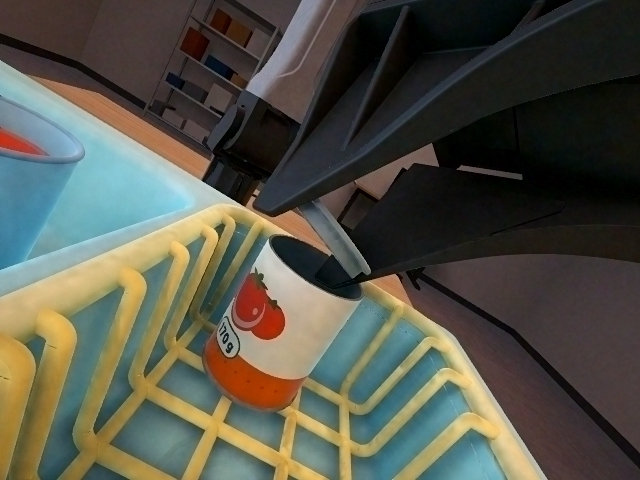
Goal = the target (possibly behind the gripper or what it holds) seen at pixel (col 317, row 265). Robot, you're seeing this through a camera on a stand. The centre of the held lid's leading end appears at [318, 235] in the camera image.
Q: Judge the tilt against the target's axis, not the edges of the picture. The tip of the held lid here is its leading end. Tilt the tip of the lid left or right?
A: Right
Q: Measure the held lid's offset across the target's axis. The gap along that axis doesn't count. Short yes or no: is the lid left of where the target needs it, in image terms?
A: Yes
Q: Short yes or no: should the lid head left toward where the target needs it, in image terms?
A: No
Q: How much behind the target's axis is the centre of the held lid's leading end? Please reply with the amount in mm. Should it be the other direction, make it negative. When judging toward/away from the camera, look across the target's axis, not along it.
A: -4.2
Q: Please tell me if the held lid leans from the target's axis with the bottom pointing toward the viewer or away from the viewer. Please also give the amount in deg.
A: Toward, 14°
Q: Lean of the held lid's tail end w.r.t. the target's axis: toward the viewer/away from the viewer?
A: Away
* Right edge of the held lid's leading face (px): [351, 278]
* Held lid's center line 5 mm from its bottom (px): [329, 227]
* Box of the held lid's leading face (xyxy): [285, 192, 352, 278]
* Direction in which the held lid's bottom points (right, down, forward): [-0.79, 0.61, 0.00]
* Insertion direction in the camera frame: [-0.52, 0.82, 0.23]
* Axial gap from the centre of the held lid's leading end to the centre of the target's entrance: 11.7 mm
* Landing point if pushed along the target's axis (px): [303, 260]
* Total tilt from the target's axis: 24°
